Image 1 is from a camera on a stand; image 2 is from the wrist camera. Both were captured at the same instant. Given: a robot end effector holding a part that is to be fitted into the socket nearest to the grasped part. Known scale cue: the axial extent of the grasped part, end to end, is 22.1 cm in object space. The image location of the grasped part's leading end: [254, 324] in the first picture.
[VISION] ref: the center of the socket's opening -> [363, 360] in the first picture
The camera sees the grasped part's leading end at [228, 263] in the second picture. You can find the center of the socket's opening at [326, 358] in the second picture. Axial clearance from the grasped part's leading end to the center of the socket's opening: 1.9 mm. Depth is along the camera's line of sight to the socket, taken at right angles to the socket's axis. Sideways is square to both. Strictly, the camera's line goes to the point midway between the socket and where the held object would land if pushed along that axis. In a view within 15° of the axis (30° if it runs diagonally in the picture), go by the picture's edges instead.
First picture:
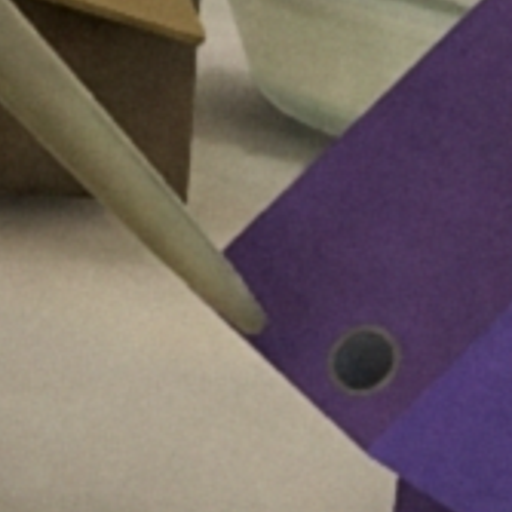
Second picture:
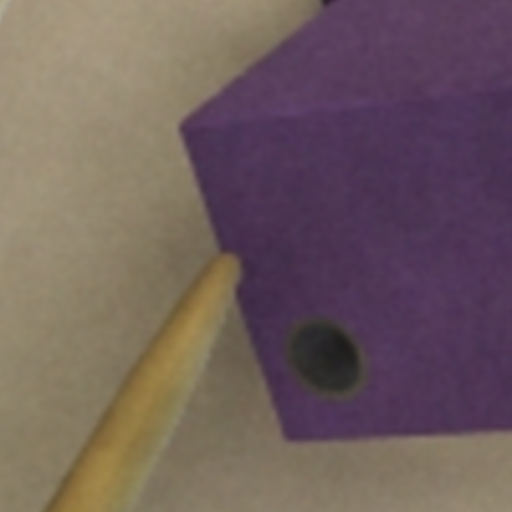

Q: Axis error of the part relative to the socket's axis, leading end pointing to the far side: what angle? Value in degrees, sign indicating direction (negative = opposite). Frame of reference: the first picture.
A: 9.5
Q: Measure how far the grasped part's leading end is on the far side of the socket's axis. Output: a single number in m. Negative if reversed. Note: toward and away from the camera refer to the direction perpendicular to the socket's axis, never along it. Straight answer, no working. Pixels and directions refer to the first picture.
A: 0.009
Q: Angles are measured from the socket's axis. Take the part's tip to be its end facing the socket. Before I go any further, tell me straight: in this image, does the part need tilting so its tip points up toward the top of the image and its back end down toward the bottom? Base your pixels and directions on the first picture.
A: Yes
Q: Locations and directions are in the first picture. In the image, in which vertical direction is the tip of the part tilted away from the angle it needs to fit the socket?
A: Down
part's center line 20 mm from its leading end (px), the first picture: [146, 206]
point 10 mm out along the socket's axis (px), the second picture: [257, 428]
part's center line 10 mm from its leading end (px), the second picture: [181, 347]
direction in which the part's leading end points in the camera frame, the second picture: [0.27, -0.53, 0.80]
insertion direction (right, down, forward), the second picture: [0.44, -0.42, 0.79]
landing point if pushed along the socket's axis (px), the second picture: [242, 251]
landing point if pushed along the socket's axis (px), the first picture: [267, 333]
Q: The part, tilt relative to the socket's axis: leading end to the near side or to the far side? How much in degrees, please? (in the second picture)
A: 2.2 degrees to the far side
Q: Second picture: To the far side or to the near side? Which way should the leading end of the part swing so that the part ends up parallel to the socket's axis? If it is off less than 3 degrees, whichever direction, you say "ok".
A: ok
